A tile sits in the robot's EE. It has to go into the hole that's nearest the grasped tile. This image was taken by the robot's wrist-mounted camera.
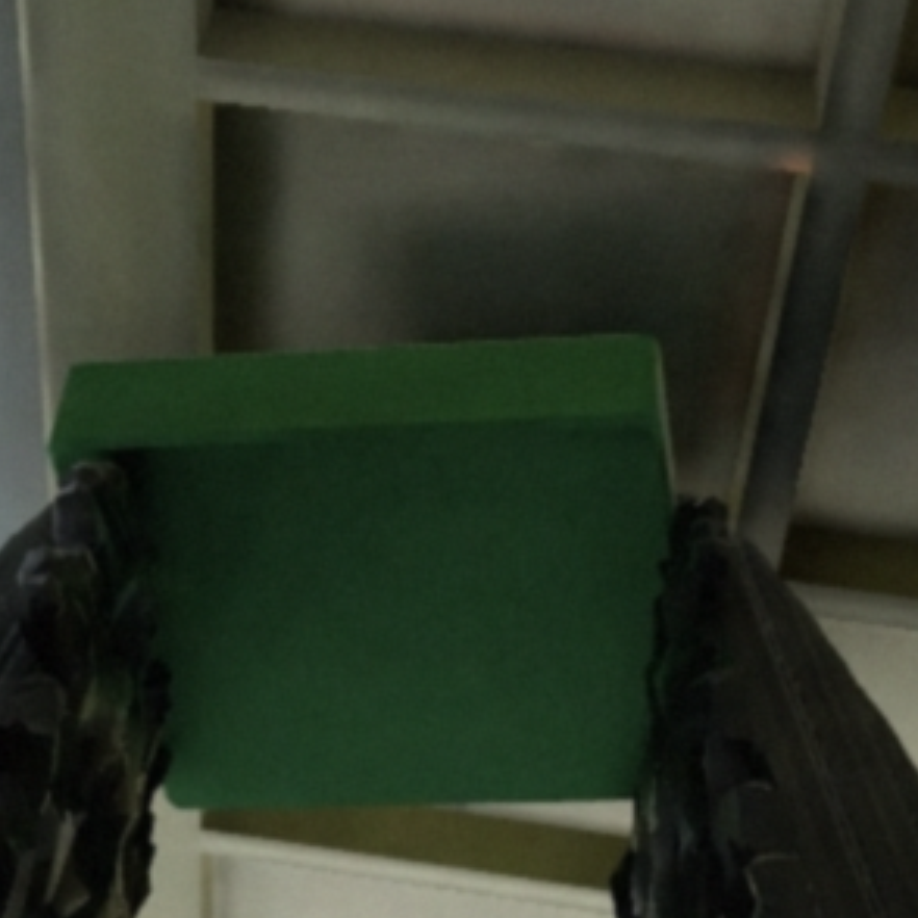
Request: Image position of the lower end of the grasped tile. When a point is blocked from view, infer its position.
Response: (400, 542)

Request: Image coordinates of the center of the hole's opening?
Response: (477, 350)

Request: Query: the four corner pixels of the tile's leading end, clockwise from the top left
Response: (66, 358), (657, 328), (702, 708), (184, 722)

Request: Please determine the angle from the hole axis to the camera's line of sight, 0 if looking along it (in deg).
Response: 47.8

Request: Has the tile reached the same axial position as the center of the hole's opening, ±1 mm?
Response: no

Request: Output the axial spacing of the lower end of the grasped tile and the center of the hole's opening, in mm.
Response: 7

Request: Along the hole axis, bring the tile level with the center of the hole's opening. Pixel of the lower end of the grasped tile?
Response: (420, 421)

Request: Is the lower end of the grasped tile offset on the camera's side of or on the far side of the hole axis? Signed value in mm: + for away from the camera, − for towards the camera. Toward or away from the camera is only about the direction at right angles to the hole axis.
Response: +6

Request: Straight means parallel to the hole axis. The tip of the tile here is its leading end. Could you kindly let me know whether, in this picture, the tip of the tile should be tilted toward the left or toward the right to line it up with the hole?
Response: The tip should be tilted toward the right.

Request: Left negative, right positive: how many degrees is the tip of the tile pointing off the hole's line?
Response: -3.4°

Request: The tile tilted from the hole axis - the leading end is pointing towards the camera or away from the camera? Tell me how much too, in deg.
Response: 0.7 degrees away

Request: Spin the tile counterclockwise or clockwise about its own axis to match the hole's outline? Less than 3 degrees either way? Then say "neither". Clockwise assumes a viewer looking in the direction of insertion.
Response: clockwise

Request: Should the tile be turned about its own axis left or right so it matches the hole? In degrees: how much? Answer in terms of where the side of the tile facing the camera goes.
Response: 11.1 degrees right

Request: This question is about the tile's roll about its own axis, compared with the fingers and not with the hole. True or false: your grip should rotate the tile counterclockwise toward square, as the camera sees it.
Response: False

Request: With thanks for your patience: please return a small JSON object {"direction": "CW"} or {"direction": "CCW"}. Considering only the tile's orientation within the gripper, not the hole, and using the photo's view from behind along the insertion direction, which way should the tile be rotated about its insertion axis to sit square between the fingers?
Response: {"direction": "CW"}
